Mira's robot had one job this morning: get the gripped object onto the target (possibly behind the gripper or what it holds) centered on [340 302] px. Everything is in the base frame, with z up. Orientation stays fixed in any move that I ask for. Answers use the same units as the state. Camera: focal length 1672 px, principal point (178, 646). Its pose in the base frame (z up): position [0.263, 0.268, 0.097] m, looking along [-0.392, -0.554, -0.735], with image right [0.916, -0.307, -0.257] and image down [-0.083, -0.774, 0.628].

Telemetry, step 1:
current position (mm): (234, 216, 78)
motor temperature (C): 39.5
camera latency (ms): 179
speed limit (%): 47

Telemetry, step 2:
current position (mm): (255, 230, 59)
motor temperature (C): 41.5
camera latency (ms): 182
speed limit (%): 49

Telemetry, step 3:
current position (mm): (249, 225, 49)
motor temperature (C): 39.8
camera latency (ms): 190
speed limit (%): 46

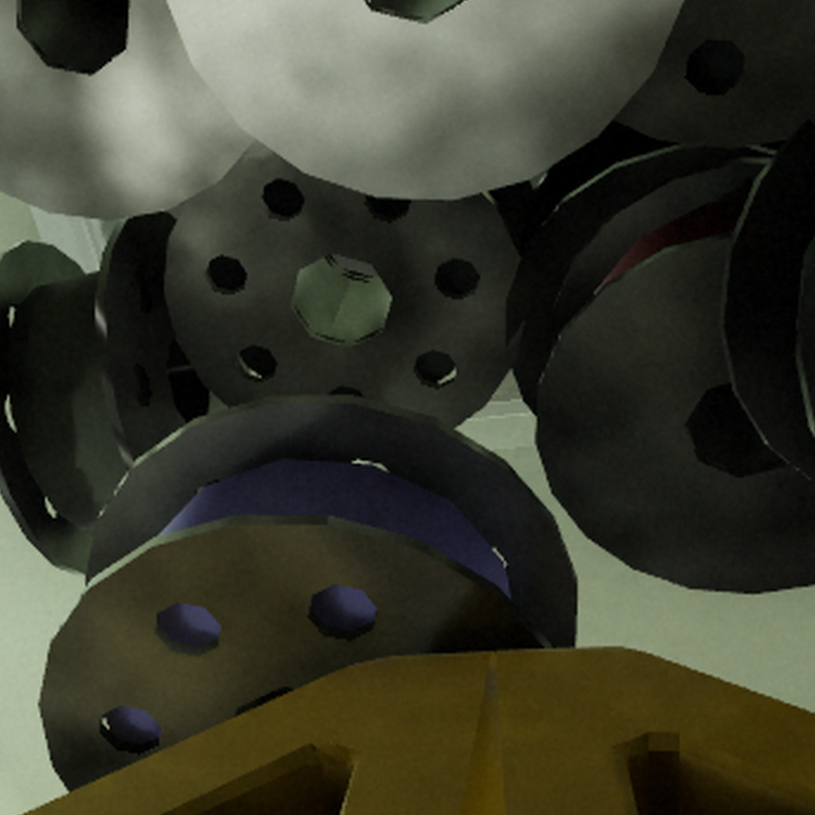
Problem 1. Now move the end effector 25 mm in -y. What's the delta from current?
(0, -25, 0)

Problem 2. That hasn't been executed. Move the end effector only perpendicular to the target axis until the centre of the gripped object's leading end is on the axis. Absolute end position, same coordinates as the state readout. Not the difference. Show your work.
Now at (249, 225, 49)
Move by (-5, 0, 0)
x: 249 - 5 = 244
y: 225 + 0 = 225
z: 49 + 0 = 49
Answer: (244, 225, 49)

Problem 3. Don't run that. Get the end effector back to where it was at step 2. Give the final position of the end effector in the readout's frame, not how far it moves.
(255, 230, 59)
